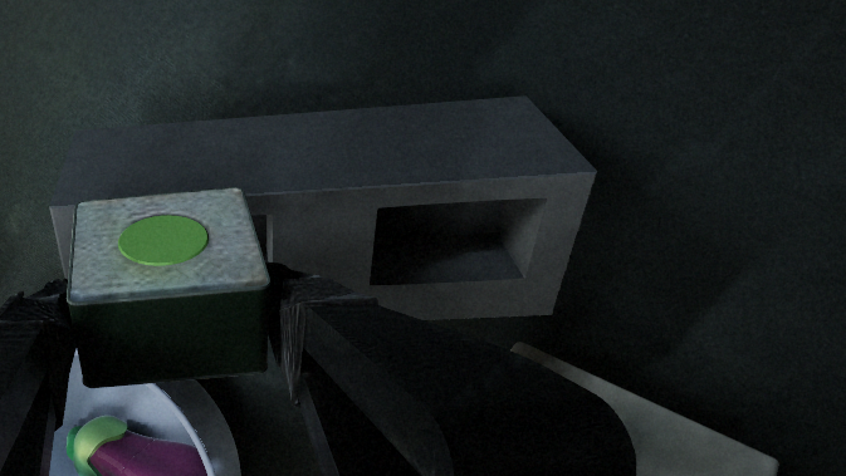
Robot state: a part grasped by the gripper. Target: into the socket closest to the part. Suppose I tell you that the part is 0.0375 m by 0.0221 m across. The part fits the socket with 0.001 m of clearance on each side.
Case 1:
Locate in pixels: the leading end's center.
(161, 234)

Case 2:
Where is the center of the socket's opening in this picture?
(196, 257)

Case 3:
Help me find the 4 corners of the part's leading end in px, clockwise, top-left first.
(75, 200), (242, 185), (241, 265), (88, 279)

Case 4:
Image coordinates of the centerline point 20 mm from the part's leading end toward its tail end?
(166, 285)

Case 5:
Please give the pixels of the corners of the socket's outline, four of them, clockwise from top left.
(117, 223), (272, 213), (272, 290), (128, 297)

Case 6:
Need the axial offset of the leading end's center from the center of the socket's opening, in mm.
17

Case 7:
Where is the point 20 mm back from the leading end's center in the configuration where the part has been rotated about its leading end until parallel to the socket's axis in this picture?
(157, 284)

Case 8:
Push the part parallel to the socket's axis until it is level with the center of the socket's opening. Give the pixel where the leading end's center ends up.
(164, 199)

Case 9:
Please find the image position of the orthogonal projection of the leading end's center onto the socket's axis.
(196, 295)

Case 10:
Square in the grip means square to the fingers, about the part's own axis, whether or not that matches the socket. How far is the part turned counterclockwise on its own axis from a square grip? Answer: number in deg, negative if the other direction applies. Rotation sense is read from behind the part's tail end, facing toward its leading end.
3

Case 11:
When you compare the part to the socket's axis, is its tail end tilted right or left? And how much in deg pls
6° right

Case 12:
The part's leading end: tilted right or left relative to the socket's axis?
left

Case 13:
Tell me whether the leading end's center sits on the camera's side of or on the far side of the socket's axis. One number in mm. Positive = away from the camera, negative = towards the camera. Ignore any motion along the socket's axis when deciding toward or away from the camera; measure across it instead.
-17

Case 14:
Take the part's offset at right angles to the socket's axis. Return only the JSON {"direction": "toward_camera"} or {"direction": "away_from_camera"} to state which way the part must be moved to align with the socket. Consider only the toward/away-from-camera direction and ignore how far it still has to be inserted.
{"direction": "away_from_camera"}
